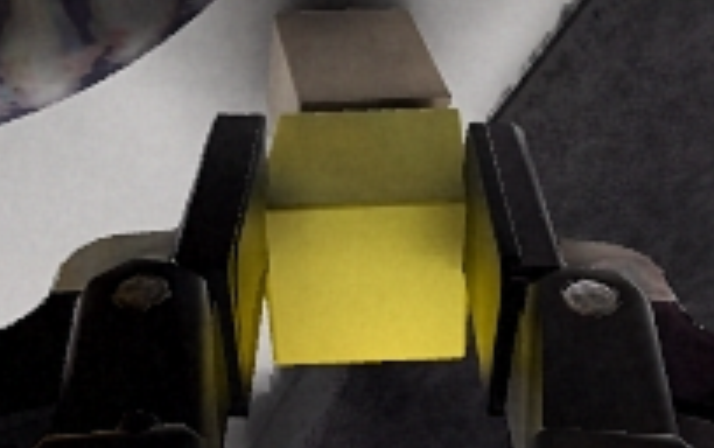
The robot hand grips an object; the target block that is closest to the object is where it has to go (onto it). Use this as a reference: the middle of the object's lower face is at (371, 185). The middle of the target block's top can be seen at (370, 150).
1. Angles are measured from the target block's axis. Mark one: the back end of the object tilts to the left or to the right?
left
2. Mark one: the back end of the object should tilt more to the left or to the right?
right
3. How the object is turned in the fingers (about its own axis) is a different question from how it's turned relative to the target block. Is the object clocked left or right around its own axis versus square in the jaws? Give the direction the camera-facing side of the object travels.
Left
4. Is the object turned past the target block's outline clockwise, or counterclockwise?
counterclockwise
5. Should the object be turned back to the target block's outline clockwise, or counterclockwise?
clockwise
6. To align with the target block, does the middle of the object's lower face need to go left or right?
Right
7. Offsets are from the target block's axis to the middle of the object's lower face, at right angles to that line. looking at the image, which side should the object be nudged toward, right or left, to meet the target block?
right
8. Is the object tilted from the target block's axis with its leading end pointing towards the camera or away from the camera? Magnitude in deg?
15° away
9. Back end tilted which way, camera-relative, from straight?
Toward the camera.
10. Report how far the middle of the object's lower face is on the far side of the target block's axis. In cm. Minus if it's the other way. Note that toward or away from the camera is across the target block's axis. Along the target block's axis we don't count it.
0.10
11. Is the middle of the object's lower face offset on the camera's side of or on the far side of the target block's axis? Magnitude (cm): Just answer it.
0.10 cm to the far side
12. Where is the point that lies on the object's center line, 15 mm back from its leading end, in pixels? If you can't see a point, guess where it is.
(372, 235)
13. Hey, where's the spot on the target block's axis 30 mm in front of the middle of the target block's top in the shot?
(423, 273)
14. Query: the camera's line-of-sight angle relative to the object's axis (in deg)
32
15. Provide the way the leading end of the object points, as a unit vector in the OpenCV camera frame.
[-0.04, -0.55, 0.83]
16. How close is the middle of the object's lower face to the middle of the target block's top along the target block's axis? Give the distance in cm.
0.71 cm
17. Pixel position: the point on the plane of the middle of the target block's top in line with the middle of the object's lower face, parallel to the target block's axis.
(360, 159)
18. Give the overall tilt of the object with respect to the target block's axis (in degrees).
18
